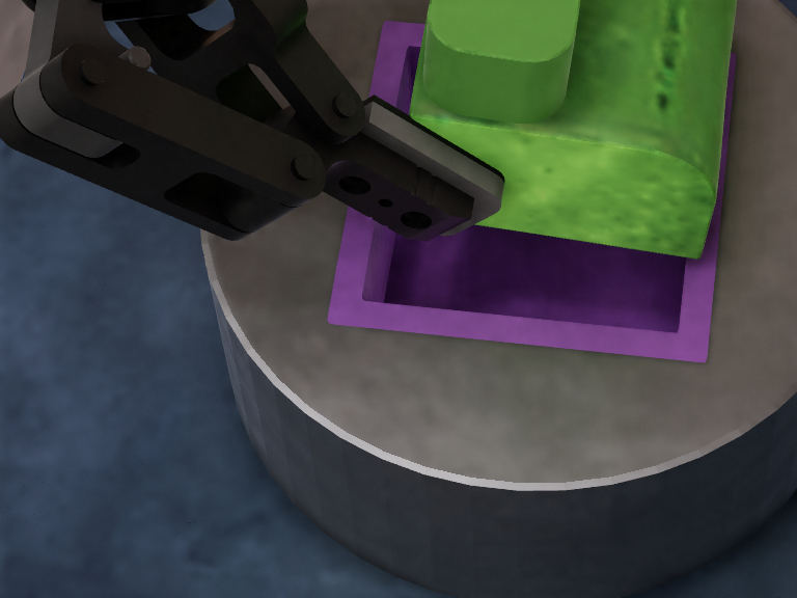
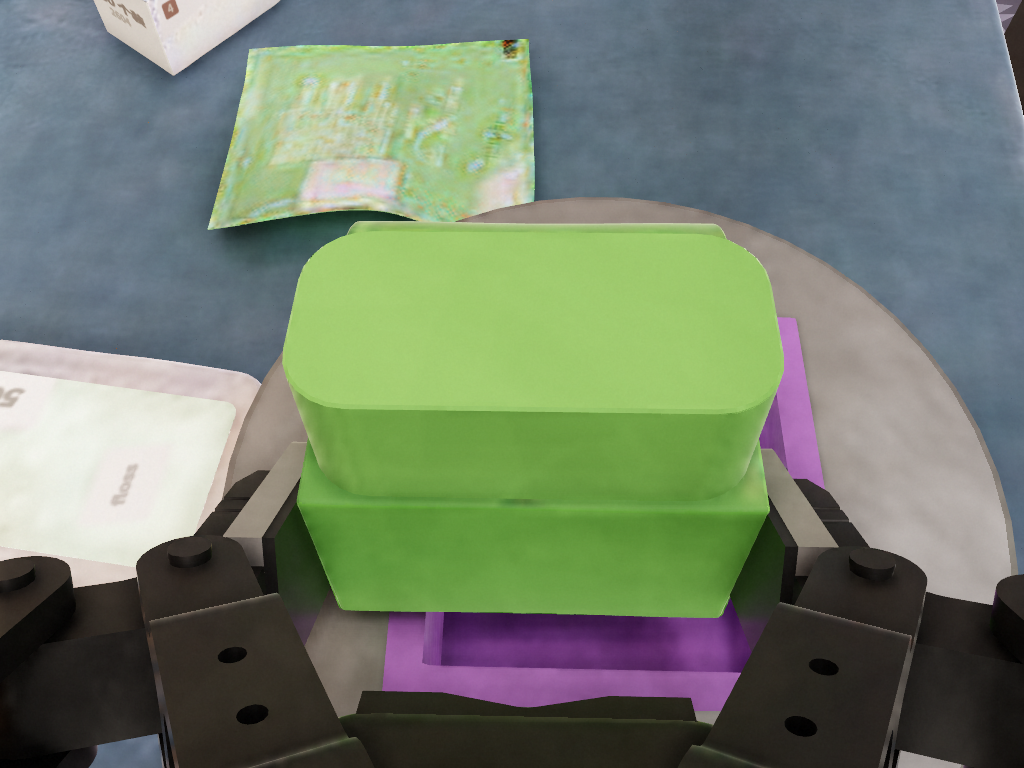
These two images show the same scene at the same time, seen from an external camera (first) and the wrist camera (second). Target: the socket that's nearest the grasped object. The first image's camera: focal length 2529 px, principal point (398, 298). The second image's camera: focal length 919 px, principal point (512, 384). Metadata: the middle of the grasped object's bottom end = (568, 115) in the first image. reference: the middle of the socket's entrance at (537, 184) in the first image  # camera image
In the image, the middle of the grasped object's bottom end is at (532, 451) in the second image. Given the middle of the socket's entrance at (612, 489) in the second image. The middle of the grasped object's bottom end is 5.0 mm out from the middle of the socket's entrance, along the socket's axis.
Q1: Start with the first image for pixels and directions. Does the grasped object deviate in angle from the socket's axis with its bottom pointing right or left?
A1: left
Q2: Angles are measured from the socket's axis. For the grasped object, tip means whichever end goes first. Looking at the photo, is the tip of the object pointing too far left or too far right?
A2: It's pointing too far left.
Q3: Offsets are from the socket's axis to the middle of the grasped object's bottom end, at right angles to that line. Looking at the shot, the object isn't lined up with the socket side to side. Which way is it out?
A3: Right
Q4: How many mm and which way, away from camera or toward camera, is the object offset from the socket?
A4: 14 mm away from the camera.
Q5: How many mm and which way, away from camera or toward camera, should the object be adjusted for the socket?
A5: 14 mm toward the camera.
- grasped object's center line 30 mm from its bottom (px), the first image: (582, 33)
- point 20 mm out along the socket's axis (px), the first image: (537, 131)
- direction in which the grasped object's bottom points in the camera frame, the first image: [-0.04, 0.51, 0.86]
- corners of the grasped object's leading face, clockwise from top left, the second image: (382, 318), (689, 321), (721, 618), (339, 610)
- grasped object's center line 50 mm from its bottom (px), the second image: (533, 268)
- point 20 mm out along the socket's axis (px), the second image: (622, 440)
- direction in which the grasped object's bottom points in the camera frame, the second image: [0.02, 0.58, 0.81]
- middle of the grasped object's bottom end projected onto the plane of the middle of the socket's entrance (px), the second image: (532, 463)
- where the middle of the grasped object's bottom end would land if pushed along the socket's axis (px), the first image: (568, 129)
